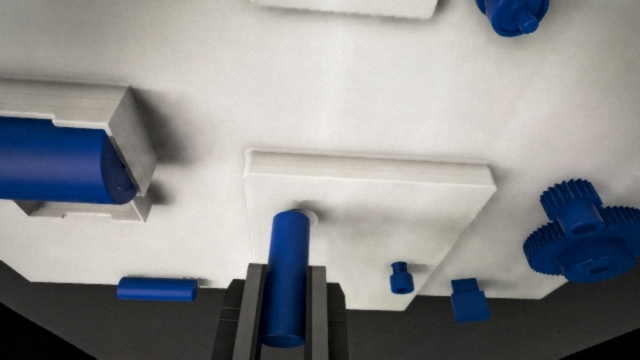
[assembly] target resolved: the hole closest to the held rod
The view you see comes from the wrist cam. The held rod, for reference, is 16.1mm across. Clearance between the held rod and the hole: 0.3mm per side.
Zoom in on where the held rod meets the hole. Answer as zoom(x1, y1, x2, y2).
zoom(180, 90, 450, 360)
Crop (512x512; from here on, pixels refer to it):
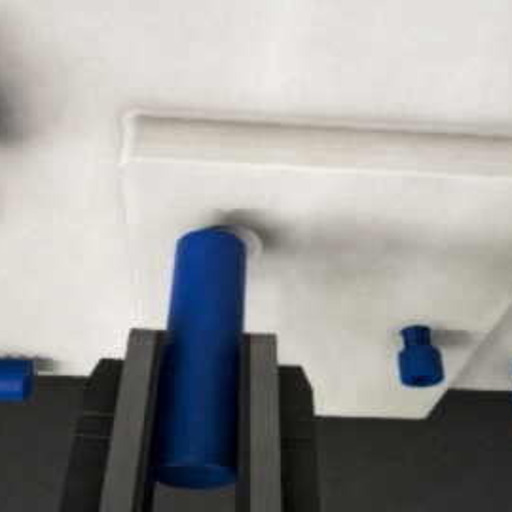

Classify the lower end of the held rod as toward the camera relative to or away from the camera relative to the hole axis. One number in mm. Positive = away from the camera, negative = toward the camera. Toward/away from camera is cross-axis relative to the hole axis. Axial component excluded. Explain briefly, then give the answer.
Leading end at [211, 247], hole at [226, 244]
Gap along the axis ≈ 7.6 mm
Pushed straight in, it lands at [213, 220]
Its miss has a component of 24.2 px toward the camera
Scale that way ≈ 2.31 px/mm
Offset = 24.2 / 2.31 = 10.5 mm
Answer: -10.5

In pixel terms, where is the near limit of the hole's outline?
[228, 225]

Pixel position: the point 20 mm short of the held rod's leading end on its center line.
[205, 329]

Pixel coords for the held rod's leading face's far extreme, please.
[210, 266]

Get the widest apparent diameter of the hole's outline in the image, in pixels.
68

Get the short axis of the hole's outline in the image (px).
37
